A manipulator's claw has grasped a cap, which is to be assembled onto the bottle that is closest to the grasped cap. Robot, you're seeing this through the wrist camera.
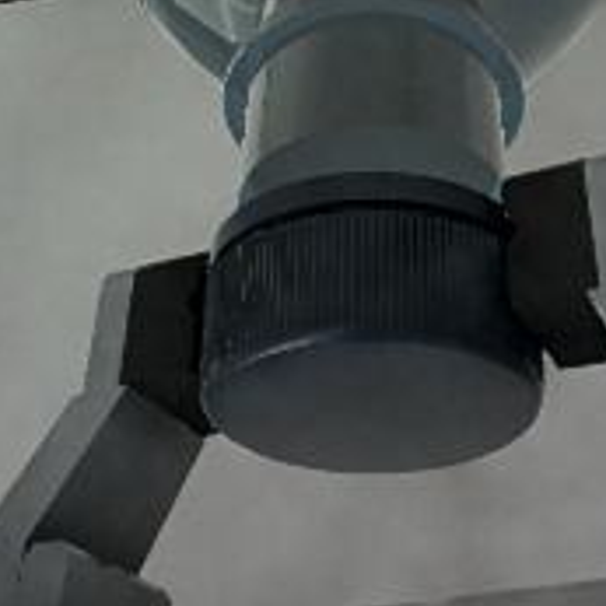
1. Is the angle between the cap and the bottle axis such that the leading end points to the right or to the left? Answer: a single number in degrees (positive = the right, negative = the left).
0
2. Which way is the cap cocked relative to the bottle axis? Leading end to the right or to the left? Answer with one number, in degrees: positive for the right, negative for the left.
0
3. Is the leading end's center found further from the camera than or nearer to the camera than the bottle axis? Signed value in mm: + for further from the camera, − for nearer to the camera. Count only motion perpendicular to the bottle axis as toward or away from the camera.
5.1
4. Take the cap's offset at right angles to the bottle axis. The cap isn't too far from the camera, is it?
Yes, it is.
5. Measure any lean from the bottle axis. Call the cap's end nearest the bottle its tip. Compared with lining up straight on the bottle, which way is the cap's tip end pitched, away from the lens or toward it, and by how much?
Toward the lens, 4°
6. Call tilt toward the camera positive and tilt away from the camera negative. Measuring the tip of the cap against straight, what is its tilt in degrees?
+4°
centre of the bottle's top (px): [373, 214]
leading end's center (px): [373, 263]
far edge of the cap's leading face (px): [372, 337]
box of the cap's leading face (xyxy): [210, 172, 535, 336]
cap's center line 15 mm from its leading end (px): [372, 380]
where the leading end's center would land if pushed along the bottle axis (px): [373, 239]
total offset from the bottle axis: 5.1 mm
